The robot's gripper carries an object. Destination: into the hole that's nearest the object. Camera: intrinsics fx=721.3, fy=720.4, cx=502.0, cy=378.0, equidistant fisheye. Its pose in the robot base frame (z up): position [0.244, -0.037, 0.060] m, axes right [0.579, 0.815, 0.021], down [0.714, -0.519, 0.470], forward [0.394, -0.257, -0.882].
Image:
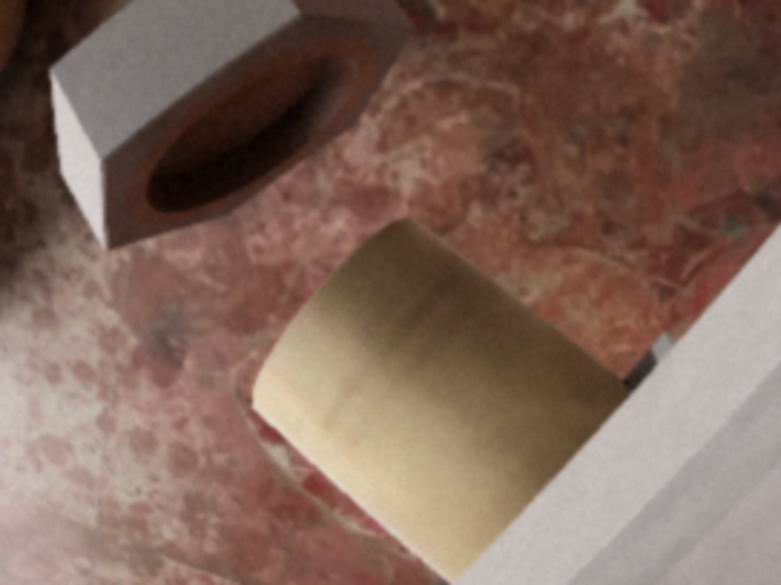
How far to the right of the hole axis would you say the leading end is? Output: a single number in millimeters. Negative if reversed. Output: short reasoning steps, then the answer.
Leading end at (332, 312), hole at (254, 137)
Gap along the axis ≈ 45.7 mm
Pushed straight in, it lands at (229, 154)
Its miss has a component of 30.5 px left
Scale that way ≈ 4.25 px/mm
Offset = 30.5 / 4.25 = 7.2 mm
Answer: -7.2
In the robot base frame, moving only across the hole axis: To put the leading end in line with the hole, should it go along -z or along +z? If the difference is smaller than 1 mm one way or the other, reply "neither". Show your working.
Move right ≈ 7.2 mm, along [0.11, 0.93, -0.36]
Move to the far side ≈ -0.2 mm, along [0.28, -0.37, -0.88]
z: 7.2 × -0.36 + -0.2 × -0.88 = -2.4 mm
Answer: -z
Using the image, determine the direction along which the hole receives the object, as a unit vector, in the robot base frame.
[-0.95, 0.00, -0.30]
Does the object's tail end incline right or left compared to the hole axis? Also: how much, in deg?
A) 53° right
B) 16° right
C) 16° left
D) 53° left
B
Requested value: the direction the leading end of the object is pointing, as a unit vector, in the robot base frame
[-0.92, -0.28, -0.27]
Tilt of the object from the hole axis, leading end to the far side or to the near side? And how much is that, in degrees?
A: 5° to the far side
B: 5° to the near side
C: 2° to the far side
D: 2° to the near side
A
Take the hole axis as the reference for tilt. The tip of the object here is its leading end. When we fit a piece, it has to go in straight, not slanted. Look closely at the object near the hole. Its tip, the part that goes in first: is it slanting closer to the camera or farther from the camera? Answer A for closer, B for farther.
B
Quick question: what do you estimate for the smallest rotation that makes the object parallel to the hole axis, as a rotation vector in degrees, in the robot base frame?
[5, -1, -16]
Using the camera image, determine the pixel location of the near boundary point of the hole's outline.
(229, 93)
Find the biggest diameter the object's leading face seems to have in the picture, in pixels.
246
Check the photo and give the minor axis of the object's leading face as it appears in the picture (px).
47
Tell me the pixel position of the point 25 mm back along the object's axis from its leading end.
(416, 382)
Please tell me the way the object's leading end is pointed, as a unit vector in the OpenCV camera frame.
[-0.77, -0.64, -0.05]
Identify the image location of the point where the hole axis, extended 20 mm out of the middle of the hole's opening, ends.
(297, 204)
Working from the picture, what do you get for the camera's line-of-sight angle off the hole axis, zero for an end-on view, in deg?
69
